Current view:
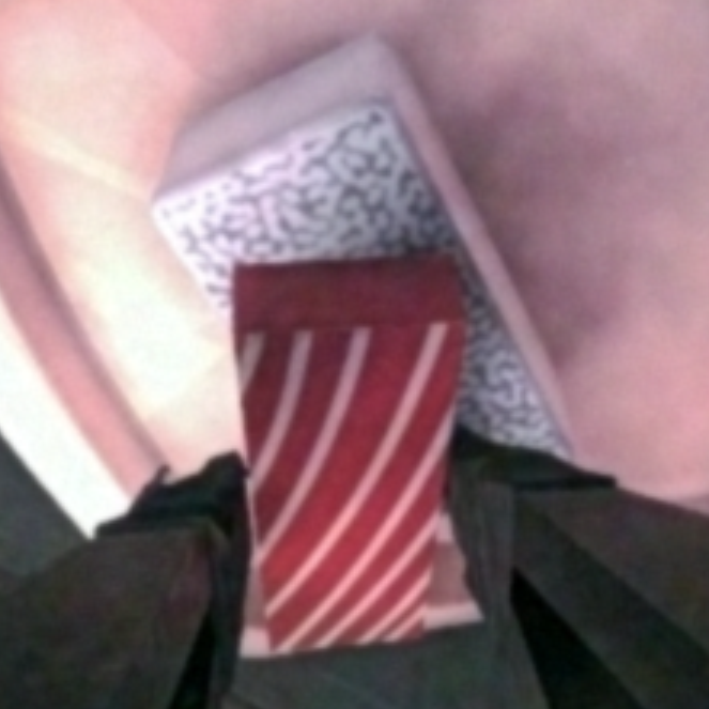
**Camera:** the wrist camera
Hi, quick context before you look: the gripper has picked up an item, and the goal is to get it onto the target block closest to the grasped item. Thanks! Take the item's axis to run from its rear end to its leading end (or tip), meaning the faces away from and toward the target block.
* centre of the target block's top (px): (378, 356)
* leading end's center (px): (341, 452)
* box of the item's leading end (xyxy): [231, 246, 452, 586]
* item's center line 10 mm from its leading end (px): (346, 513)
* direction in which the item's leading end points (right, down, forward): [-0.06, -0.81, 0.59]

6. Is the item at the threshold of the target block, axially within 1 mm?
no
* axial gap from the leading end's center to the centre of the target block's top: 15 mm
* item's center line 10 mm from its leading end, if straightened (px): (339, 502)
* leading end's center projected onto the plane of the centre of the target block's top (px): (344, 384)

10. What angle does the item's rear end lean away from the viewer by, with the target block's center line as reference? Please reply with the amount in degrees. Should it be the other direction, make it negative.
13

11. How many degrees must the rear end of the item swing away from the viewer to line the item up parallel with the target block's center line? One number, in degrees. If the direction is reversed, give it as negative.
-13

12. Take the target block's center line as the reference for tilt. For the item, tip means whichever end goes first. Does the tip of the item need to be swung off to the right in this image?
Yes.

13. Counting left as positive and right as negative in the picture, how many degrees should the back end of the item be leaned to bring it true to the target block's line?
5°

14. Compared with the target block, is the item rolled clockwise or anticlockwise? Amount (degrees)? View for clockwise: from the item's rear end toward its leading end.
27 degrees clockwise

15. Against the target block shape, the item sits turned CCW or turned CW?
CW

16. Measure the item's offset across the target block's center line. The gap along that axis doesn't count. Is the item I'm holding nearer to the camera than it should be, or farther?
It's farther than it should be.

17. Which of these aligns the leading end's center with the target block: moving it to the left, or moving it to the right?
right

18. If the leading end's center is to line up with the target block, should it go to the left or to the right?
right
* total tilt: 14 degrees
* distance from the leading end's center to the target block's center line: 7 mm
